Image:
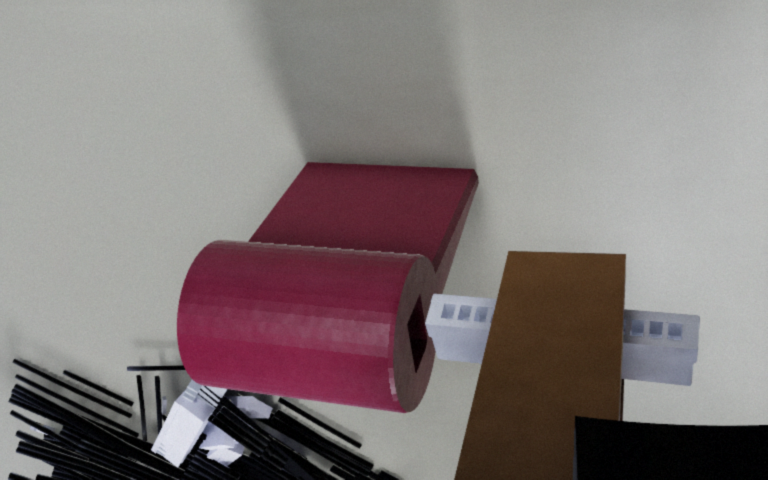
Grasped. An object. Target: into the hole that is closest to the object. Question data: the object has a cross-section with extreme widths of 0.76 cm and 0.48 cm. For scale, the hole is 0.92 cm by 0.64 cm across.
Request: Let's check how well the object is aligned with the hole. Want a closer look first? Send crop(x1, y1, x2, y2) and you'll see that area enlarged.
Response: crop(300, 40, 740, 480)
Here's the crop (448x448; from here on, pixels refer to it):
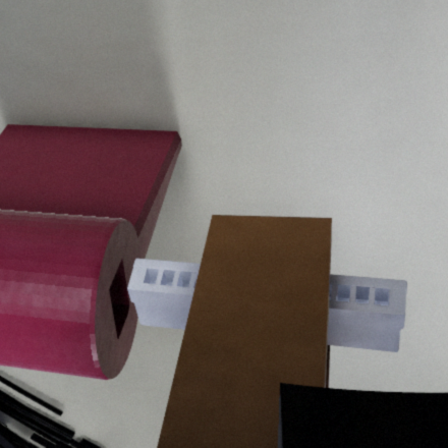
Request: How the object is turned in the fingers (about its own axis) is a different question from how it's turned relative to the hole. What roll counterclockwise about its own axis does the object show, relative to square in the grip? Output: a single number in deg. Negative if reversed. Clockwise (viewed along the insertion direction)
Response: 10
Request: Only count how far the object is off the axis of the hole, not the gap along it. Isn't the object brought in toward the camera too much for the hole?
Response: Yes
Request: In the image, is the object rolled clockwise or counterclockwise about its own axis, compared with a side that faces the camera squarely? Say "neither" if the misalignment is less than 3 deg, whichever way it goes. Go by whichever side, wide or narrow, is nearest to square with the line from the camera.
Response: Clockwise
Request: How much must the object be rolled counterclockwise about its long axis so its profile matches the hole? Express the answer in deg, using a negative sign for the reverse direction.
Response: -11
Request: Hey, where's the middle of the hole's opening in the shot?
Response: (120, 299)
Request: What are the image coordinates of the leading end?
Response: (135, 291)
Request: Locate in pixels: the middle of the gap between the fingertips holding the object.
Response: (273, 285)
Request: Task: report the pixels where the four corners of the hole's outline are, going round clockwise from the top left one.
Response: (122, 257), (130, 307), (117, 340), (109, 289)
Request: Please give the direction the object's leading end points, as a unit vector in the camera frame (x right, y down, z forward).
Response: [-0.94, -0.06, 0.33]
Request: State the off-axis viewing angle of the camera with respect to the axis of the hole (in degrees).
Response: 74 deg
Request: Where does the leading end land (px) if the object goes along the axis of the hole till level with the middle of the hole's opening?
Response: (104, 288)
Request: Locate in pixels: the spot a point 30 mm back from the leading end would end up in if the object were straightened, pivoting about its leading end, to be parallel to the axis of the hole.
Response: (393, 318)
